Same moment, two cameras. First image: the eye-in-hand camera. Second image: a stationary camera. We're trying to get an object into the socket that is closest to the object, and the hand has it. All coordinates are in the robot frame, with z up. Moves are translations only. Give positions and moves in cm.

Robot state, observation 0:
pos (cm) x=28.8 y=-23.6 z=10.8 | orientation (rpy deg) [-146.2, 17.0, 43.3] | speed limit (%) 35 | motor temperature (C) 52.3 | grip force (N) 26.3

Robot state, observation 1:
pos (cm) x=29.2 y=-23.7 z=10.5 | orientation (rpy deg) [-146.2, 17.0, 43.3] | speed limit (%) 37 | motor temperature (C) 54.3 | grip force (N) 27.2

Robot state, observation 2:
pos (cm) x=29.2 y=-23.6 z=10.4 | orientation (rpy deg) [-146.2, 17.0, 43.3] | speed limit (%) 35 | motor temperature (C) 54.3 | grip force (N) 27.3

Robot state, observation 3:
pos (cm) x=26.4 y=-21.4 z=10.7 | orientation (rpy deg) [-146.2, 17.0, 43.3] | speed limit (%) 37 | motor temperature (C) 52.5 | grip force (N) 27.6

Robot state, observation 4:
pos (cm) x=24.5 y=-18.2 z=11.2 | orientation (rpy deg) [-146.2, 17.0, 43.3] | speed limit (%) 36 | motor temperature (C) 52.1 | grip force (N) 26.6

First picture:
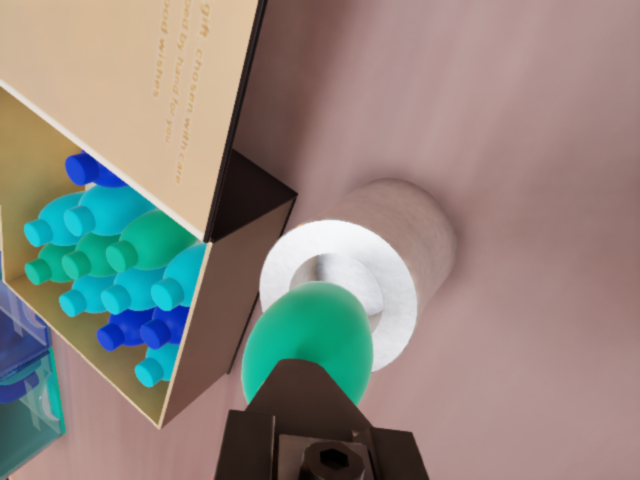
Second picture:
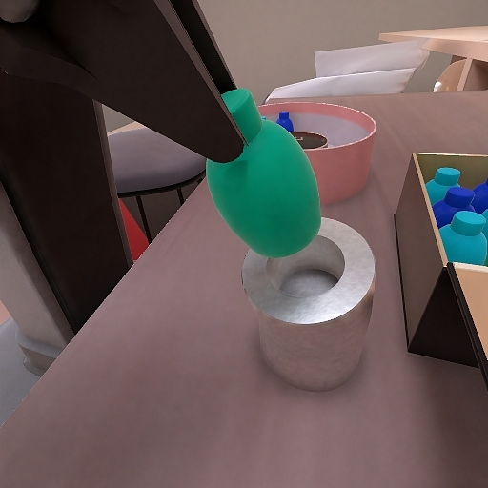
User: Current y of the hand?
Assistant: -18.2 cm
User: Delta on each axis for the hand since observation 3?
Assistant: x=-1.9 y=3.2 z=0.5
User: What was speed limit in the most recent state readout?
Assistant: 36%
